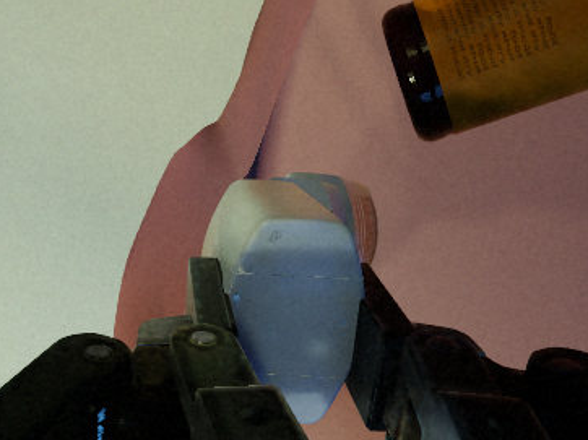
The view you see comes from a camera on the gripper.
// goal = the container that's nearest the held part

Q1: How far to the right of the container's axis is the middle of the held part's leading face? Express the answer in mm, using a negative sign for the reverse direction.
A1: -5
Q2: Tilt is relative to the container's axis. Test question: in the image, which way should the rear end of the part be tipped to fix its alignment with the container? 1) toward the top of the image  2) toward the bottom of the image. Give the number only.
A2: 1
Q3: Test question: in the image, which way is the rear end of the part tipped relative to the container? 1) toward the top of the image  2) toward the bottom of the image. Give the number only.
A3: 2
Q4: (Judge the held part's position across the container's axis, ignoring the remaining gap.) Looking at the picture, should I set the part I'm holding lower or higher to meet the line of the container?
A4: higher
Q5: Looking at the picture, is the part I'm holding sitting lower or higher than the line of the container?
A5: lower
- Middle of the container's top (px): [286, 250]
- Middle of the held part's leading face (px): [255, 264]
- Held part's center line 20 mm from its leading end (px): [269, 289]
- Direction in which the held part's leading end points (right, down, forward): [0.00, -0.31, 0.95]
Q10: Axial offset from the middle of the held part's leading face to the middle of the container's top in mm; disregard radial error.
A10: Unclear from nearly end-on: roughly 0 to 16 mm. A side view would settle it.
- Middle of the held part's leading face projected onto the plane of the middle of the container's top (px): [267, 261]
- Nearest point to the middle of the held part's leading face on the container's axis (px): [275, 252]
